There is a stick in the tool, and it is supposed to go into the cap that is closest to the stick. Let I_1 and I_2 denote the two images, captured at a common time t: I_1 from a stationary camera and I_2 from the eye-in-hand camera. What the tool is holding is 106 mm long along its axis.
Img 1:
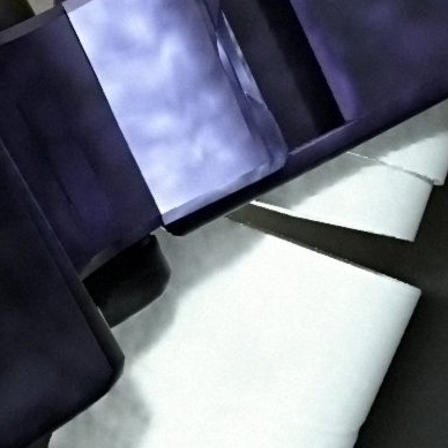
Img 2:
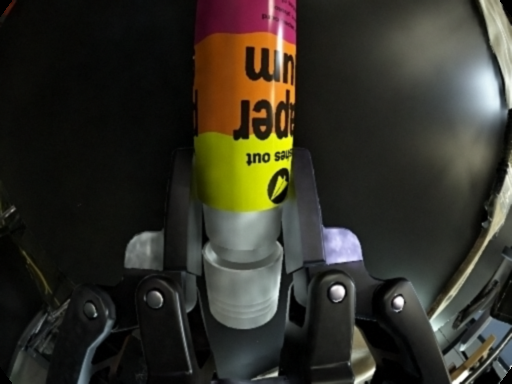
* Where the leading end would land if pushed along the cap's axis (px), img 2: [243, 247]
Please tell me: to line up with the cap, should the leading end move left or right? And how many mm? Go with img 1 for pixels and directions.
0.4 mm left
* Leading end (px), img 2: [243, 242]
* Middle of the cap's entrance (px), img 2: [242, 248]
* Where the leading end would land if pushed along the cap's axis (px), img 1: [283, 237]
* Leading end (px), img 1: [292, 215]
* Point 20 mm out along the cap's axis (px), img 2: [242, 197]
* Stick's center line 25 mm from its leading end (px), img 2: [243, 178]
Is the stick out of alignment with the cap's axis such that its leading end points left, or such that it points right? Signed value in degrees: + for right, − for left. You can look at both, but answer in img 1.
6
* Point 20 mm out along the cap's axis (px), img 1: [357, 43]
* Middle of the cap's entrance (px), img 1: [280, 236]
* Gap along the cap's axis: 2.4 mm
